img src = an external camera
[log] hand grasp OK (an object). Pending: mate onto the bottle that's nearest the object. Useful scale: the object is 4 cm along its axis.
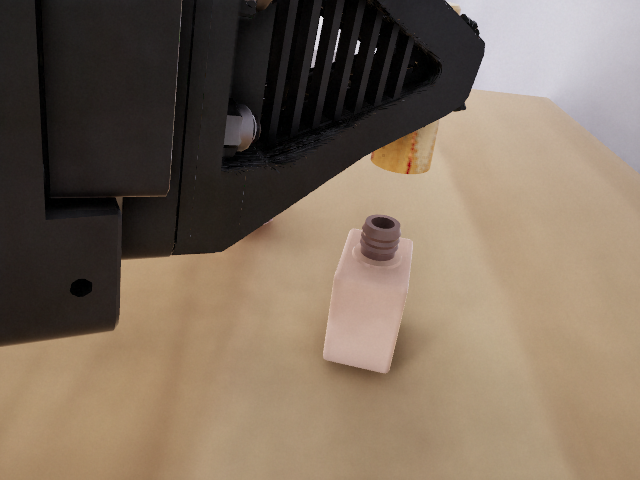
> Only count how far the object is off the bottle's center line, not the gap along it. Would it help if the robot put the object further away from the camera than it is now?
No
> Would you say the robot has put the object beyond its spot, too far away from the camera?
Yes
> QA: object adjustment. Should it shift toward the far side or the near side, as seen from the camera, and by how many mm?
Near side, 1.4 mm
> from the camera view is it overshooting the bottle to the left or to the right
to the right
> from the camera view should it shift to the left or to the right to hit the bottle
to the left
